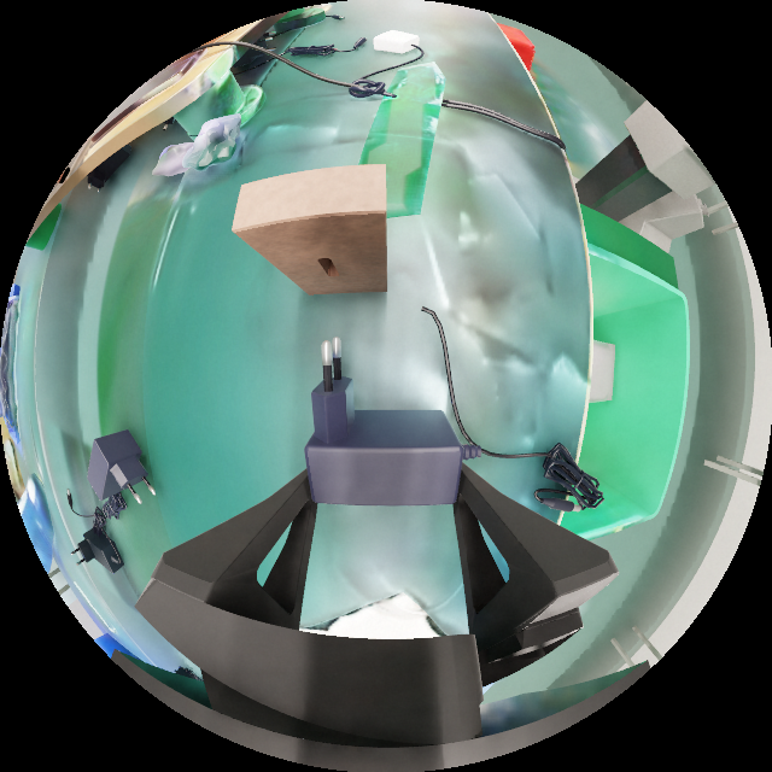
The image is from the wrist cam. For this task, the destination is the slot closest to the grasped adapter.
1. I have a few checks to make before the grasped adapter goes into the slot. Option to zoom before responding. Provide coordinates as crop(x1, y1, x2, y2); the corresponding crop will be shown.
crop(130, 200, 500, 570)
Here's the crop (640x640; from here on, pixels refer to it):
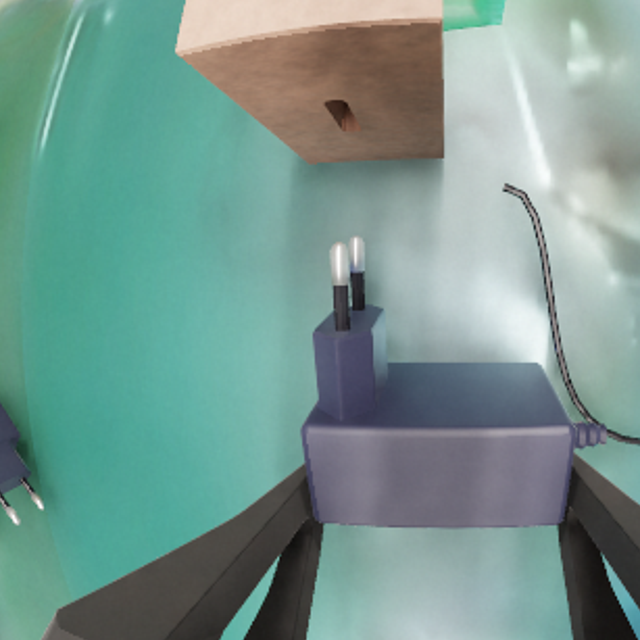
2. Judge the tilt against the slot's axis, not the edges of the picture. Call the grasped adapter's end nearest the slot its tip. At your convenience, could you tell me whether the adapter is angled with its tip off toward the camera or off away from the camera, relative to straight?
Toward
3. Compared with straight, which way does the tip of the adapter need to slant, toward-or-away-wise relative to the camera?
Away from the camera
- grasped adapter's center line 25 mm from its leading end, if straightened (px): (349, 346)
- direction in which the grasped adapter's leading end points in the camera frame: [0.00, -0.97, -0.26]
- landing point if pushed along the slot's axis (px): (350, 111)
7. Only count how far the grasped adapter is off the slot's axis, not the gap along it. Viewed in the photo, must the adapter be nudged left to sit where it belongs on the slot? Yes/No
Yes
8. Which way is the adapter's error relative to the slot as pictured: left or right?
Right
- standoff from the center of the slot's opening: 31 mm
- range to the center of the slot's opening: 12.0 cm
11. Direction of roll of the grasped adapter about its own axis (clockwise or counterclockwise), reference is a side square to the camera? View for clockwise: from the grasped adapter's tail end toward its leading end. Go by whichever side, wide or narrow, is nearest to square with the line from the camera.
counterclockwise
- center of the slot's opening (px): (344, 117)
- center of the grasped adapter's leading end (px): (348, 238)
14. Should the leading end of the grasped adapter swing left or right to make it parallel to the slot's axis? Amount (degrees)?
1.8° right
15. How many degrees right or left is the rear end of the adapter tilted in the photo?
1.8° right.
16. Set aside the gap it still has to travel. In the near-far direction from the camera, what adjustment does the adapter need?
Move it farther from the camera.
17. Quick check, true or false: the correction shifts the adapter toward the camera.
False
